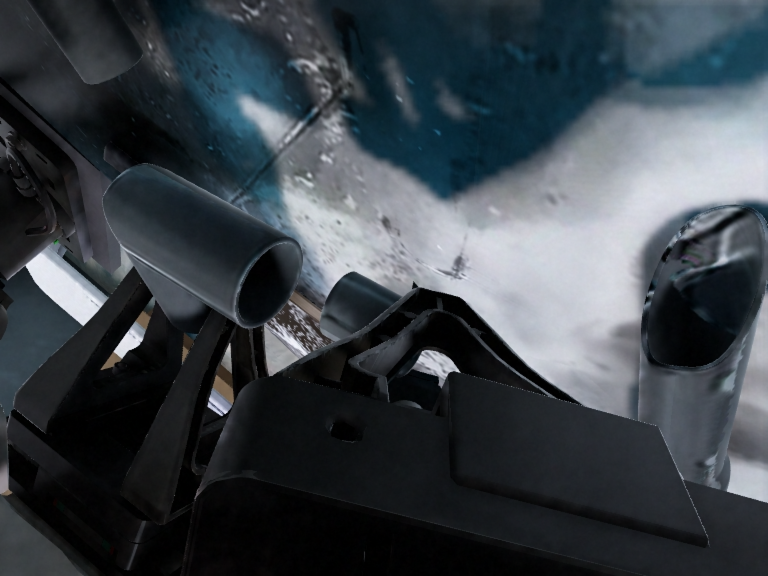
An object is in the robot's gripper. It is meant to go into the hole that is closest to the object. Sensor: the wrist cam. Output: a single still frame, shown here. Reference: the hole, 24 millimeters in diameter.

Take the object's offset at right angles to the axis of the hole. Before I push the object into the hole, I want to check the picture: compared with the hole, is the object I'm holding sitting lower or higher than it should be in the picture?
higher

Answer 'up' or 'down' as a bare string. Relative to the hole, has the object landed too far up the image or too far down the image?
up

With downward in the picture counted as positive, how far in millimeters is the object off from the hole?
-5 mm

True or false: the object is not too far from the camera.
False

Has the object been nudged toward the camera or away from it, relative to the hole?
Away from it

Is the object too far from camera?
Yes
